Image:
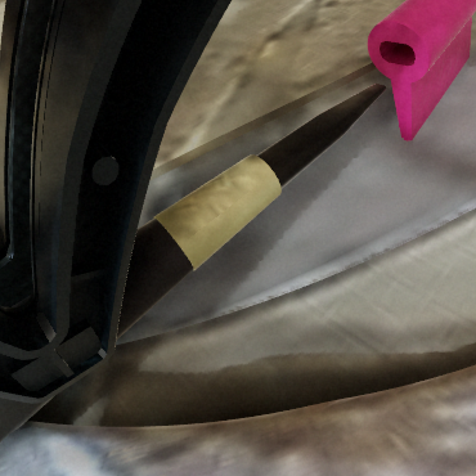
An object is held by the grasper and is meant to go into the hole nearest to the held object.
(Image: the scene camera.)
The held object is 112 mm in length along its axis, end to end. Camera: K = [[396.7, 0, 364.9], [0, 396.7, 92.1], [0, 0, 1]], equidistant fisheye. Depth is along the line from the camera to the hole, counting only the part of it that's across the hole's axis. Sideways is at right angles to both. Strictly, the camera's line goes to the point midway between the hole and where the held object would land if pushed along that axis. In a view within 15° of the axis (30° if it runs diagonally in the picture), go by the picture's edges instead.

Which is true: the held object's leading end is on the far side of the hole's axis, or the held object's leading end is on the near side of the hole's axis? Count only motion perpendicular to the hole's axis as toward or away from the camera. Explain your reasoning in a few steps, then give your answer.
Leading end at [380, 86], hole at [397, 53]
Gap along the axis ≈ 6.3 mm
Pushed straight in, it lands at [394, 71]
Its miss has a component of 14.7 px to the far side
Scale that way ≈ 3.47 px/mm
Offset = 14.7 / 3.47 = 4.2 mm
So: Far side
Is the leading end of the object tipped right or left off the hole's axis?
Right
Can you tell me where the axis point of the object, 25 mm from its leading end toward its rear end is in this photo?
[294, 152]
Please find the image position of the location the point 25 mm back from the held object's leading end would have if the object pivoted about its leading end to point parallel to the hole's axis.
[307, 165]
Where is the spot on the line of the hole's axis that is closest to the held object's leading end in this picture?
[382, 68]
